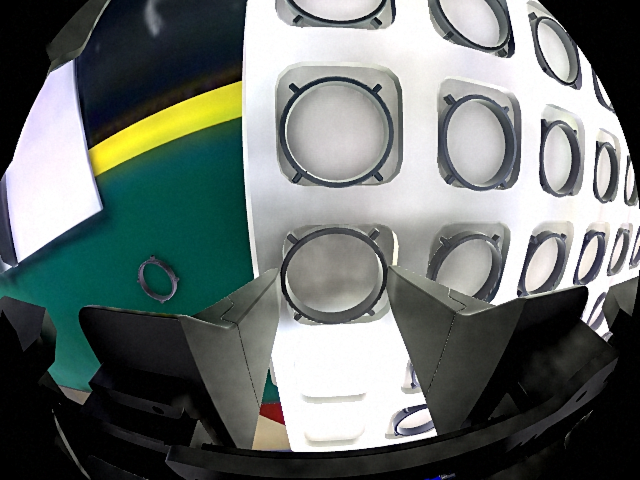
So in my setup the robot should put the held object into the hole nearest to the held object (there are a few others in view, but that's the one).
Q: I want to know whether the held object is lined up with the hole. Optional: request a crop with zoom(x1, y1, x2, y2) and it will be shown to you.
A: zoom(210, 120, 470, 380)
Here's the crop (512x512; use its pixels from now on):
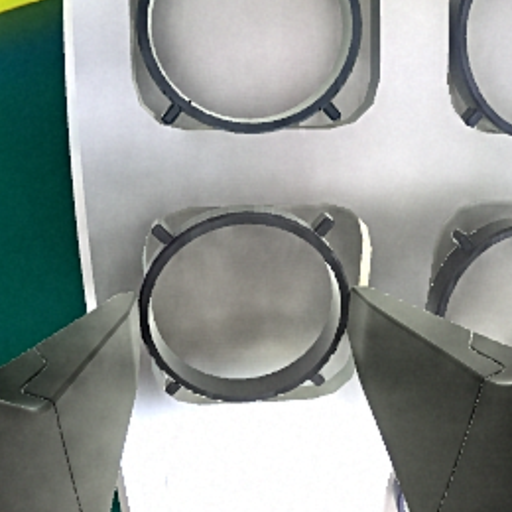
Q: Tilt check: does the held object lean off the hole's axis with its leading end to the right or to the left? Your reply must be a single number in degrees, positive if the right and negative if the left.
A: 0
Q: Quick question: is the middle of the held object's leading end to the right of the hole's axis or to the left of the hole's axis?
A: left
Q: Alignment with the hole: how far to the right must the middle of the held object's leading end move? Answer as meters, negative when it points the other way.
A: 0.003
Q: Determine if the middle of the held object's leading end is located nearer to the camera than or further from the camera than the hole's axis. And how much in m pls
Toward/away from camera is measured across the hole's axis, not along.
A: 0.005 m nearer
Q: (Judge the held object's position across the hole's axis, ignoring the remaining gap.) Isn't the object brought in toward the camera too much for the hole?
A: Yes
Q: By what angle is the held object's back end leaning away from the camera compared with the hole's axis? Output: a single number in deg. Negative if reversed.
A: -1
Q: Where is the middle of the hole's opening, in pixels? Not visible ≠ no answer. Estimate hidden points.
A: (258, 313)
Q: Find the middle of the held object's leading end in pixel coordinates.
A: (243, 302)
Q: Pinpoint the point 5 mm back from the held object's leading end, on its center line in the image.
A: (245, 312)
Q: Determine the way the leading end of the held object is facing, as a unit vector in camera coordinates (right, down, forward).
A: [-0.05, -0.31, 0.95]
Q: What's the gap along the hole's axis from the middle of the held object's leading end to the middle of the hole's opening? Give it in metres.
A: 0.002 m
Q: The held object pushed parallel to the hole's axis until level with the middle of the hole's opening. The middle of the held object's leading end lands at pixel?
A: (242, 298)
